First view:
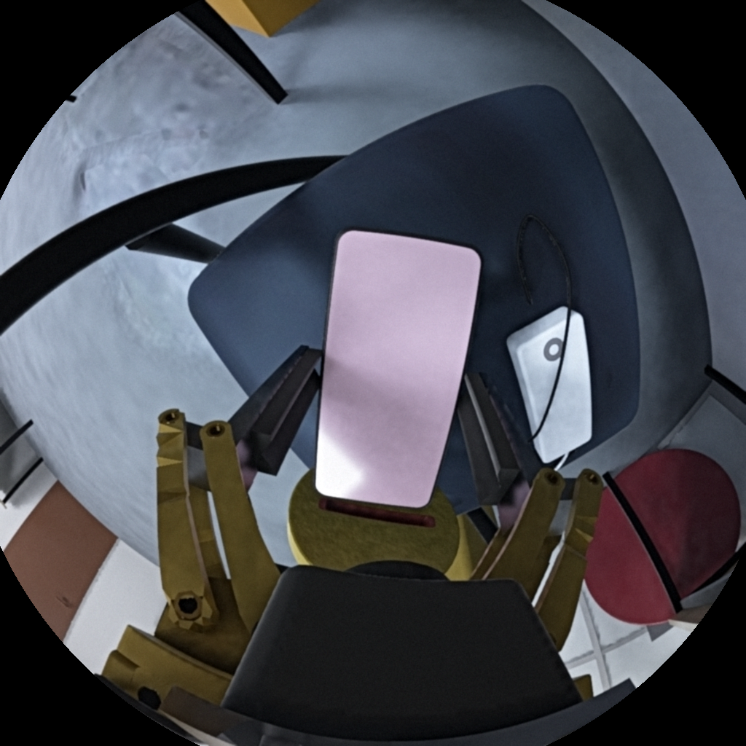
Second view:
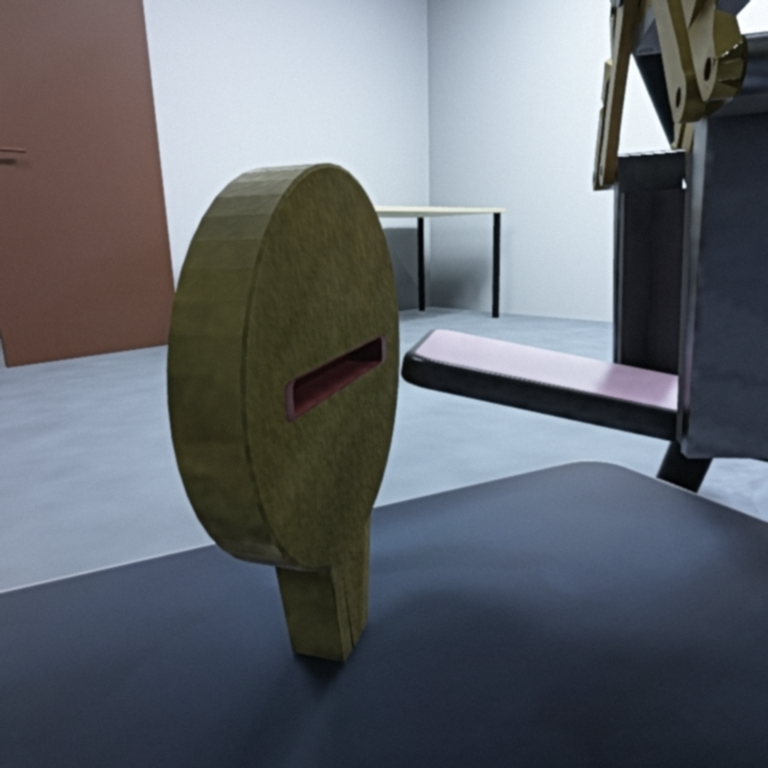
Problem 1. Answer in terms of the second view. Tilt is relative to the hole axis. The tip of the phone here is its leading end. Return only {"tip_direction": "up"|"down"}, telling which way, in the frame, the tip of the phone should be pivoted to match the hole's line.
{"tip_direction": "down"}
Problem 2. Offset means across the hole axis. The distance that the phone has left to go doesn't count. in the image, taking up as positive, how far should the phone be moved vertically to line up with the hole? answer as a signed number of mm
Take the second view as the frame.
-7.1 mm
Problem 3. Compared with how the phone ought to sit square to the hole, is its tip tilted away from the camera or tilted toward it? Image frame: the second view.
Toward it
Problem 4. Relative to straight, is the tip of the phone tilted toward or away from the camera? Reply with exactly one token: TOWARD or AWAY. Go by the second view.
TOWARD
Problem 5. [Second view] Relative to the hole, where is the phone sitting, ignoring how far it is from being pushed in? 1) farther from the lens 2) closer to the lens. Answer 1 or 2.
1
